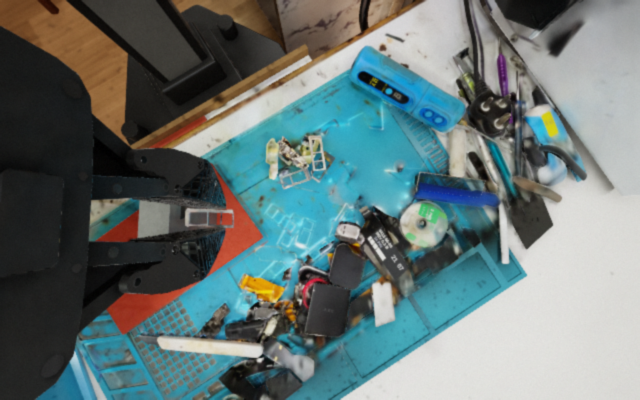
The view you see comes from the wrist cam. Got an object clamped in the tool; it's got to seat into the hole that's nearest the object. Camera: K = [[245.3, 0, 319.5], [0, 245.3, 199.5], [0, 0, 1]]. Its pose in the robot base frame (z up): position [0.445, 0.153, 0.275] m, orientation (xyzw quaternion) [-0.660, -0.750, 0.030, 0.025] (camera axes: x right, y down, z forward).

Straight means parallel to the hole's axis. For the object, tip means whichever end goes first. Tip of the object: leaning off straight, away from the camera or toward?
Toward
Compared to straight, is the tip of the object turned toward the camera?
Yes
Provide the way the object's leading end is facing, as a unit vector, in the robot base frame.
[0.09, -0.99, 0.07]
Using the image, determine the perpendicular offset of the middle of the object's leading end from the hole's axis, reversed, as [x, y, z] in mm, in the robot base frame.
[-7.5, -0.7, -9.0]
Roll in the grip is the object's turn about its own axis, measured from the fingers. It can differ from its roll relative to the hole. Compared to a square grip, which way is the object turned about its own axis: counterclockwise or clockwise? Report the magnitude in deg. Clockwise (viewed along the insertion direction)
Counterclockwise, 4 degrees
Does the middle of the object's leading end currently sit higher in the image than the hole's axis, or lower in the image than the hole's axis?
Lower
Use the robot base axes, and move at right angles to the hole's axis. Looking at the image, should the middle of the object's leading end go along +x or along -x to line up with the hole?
-x
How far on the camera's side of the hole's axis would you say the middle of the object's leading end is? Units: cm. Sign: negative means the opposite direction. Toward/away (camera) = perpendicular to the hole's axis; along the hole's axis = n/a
0.90
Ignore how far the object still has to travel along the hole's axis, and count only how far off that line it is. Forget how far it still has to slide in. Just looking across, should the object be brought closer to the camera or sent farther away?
farther away
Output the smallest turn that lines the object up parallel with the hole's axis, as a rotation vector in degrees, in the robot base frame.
[4, 0, 0]
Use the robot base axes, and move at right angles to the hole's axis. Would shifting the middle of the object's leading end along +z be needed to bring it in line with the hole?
No
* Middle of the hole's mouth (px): [183, 207]
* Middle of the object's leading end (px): [185, 217]
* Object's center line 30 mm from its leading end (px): [225, 218]
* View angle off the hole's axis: 61 degrees
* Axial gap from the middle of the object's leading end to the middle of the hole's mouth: 0.76 cm
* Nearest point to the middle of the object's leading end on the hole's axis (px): [192, 208]
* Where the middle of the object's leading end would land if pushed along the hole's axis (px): [175, 216]
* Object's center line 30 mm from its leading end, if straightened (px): [224, 218]
